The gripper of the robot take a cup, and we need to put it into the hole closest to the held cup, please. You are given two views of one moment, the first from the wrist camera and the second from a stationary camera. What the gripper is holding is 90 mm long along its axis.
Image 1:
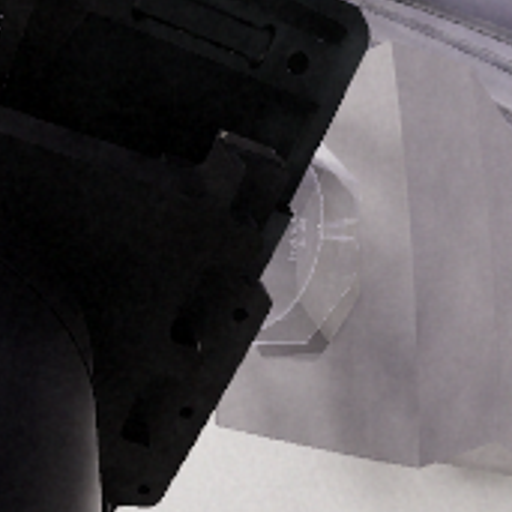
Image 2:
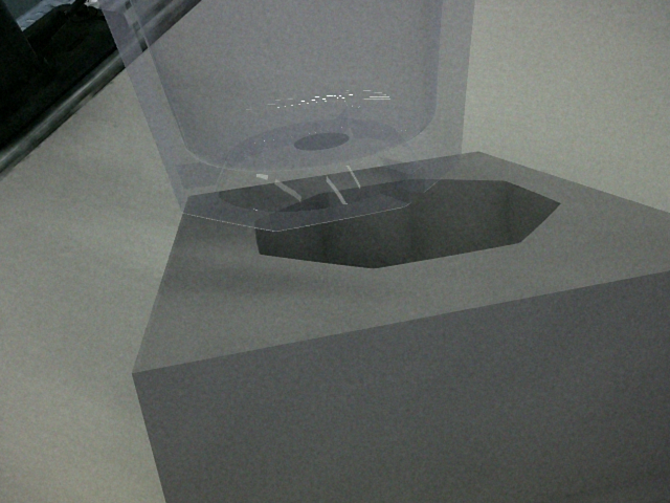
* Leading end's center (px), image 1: (286, 242)
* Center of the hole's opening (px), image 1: (284, 255)
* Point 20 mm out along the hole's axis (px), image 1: (235, 254)
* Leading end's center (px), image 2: (315, 169)
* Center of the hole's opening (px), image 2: (397, 212)
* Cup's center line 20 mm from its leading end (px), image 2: (303, 82)
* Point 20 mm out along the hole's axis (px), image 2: (390, 132)
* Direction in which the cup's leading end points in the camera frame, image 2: [0.12, 0.88, 0.46]
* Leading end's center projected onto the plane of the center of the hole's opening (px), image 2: (323, 227)
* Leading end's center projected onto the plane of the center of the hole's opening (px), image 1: (321, 242)
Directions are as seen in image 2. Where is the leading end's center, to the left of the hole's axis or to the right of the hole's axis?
Left
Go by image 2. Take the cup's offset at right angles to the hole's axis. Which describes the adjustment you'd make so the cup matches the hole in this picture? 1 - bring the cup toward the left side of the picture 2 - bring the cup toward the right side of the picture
2
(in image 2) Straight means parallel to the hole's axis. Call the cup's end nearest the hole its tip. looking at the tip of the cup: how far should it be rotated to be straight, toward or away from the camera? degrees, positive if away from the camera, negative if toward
-8.9°
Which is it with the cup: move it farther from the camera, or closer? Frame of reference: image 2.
Move it farther from the camera, 6 mm.
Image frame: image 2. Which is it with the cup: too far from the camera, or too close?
Too close to the camera, 6 mm.
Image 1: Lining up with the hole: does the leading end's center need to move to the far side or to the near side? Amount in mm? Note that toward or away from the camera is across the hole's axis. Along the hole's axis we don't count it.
19 mm to the far side
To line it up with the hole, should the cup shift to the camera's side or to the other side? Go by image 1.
the other side
